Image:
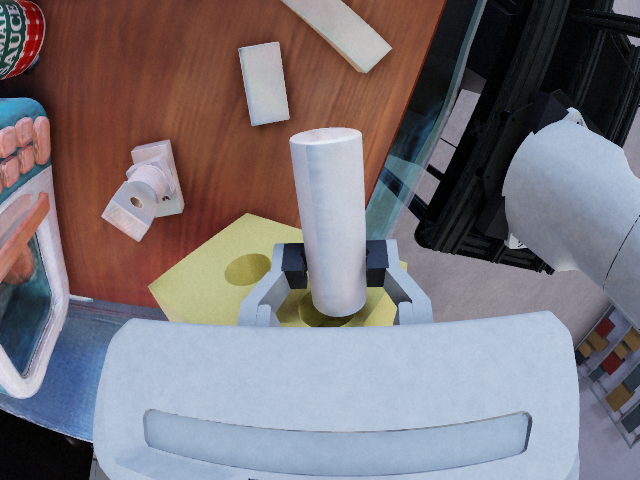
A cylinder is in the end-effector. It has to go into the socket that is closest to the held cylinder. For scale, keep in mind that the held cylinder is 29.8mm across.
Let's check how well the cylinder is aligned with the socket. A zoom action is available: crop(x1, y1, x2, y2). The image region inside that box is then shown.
crop(180, 110, 480, 410)
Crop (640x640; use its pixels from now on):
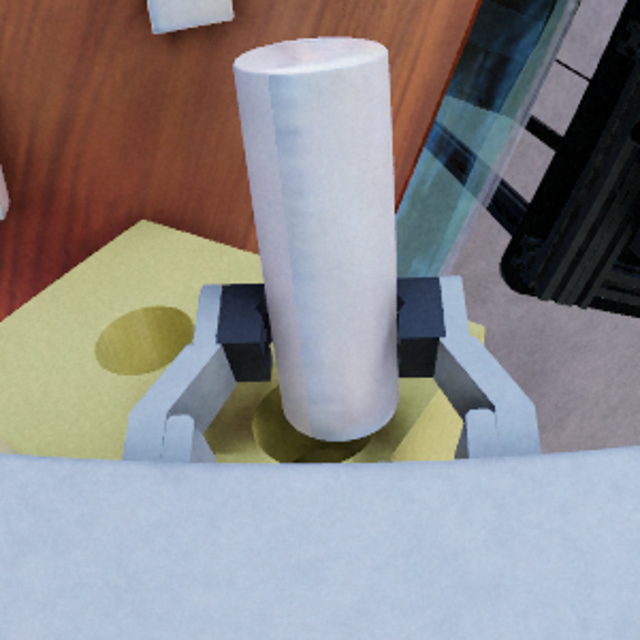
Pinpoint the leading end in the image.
(340, 400)
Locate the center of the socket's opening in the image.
(315, 417)
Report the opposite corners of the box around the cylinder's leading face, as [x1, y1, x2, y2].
[282, 364, 397, 442]
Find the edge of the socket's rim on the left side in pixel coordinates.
(252, 426)
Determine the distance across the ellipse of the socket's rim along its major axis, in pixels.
127 px
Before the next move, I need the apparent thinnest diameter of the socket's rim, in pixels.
94 px
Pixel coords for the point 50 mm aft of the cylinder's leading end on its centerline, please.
(326, 228)
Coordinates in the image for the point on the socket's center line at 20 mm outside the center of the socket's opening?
(306, 364)
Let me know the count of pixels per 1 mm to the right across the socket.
3.8
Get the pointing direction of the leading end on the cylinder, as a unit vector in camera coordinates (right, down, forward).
[0.10, 0.85, 0.52]
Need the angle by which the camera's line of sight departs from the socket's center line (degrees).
42°
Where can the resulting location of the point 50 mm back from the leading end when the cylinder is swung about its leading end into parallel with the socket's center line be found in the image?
(318, 237)
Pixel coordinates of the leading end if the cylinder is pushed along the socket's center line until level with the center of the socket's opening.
(342, 416)
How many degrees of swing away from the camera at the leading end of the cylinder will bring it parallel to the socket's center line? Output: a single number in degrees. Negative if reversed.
4
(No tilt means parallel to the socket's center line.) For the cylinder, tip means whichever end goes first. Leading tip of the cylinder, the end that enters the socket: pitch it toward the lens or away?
Away
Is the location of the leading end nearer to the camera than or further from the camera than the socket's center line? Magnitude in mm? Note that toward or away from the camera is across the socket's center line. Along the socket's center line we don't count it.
Nearer, 1.1 mm
